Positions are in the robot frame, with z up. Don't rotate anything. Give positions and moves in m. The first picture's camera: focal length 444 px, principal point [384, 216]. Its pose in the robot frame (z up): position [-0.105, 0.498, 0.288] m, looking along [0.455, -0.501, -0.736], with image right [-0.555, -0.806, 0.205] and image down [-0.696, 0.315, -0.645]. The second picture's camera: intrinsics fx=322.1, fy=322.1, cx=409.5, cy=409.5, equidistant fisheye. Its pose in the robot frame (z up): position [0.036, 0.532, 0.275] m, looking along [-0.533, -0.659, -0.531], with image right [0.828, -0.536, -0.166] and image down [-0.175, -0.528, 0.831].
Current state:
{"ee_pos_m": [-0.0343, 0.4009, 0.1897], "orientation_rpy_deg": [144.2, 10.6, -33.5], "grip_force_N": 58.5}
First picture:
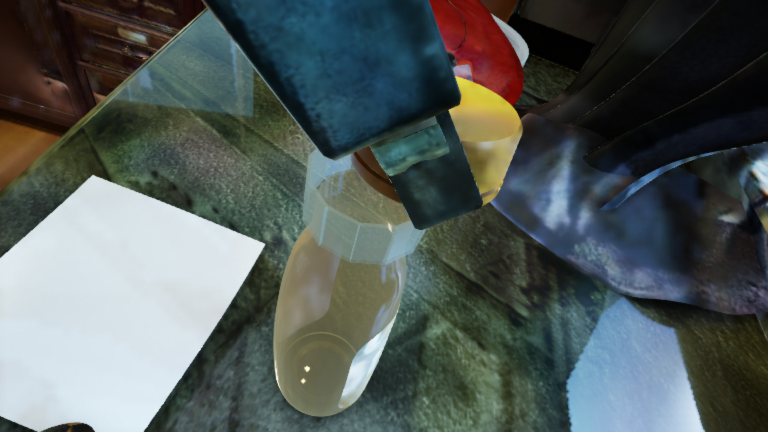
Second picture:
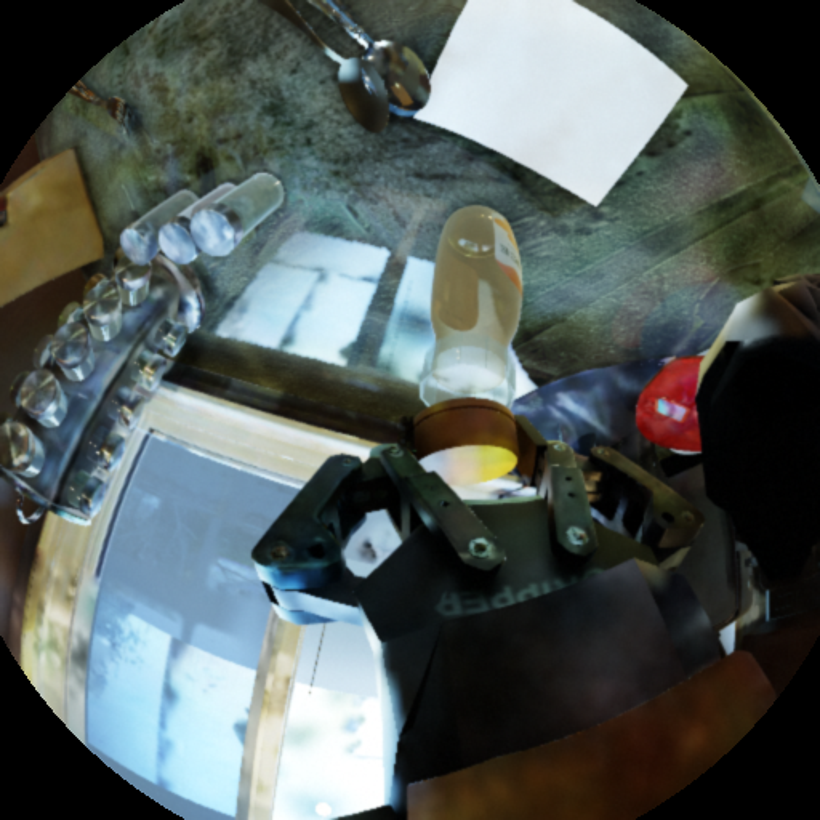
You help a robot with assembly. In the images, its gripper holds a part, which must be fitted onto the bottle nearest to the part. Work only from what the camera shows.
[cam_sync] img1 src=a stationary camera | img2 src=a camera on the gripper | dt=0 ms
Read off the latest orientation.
[144.2, 10.6, -33.5]
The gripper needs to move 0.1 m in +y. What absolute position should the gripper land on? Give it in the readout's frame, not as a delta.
[-0.0343, 0.5009, 0.1897]
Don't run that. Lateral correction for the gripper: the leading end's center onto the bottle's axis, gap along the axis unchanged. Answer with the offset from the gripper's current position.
[0.0081, 0.0136, 0.0000]
